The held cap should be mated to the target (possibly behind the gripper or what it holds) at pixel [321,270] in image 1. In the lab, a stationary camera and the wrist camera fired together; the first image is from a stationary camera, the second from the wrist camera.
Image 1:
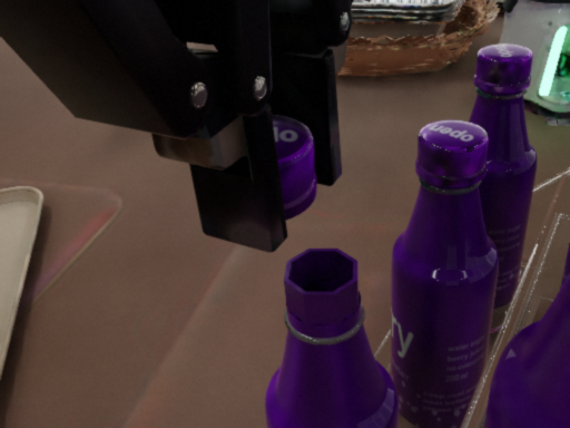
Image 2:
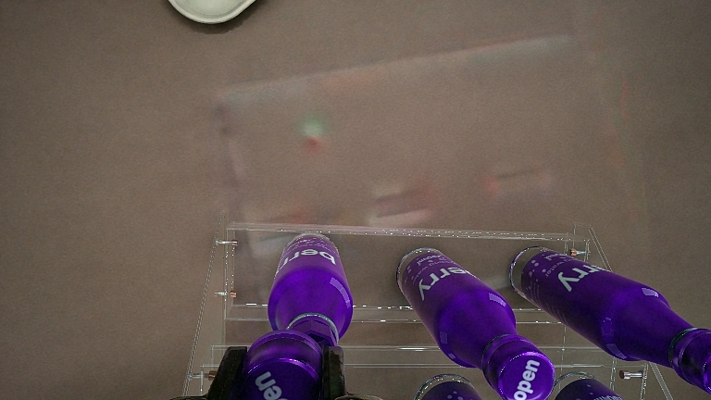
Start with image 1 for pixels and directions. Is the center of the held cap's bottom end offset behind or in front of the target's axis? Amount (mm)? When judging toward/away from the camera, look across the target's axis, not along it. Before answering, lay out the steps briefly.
Image 1: leading end at (264, 191), target at (321, 270)
Image 2: leading end at (285, 367), target at (311, 356)
Let g be the gap along the axis, d the offset away from image 1's camera, and s the offset to the right in image 1
s ≈ -14.4 mm
In image 1 it looks 22.8 mm out along the axis: 0.78 g + 0.63 d + 0.03 s = 22.8
In image 2 it looks -9.2 mm across the axis (right is positive): 0.86 d + 0.51 s = -9.2
Solving: g = 31.5 mm, d = -2.2 mm
Answer: 2.2 mm in front

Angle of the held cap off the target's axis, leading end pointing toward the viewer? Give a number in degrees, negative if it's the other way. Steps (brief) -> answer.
Leading end at (264, 191)
10 mm back along its center line: (261, 160)
If it were straight, that would be at (259, 159)
The difference has a component of 1.3 px toward the viewer
At about 1.78 px/mm, that's 1.3 / 1.78 = 0.7 mm
Its back end leans asin(0.7 / 10) = 4° that way, so its leading end points away from the viewer
Answer: -4

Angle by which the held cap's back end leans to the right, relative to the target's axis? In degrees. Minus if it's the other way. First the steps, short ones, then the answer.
Leading end at (264, 191)
10 mm back along its center line: (261, 160)
If it were straight, that would be at (259, 159)
The difference has a component of 1.8 px to the right
At about 3.73 px/mm, that's 1.8 / 3.73 = 0.5 mm
Its back end leans asin(0.5 / 10) = 3° that way, so its leading end points to the left
Answer: 3
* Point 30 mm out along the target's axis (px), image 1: (315, 187)
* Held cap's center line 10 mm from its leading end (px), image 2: (282, 383)
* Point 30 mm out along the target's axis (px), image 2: (311, 393)
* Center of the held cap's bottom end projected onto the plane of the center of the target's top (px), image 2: (289, 332)
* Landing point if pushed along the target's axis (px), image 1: (275, 279)
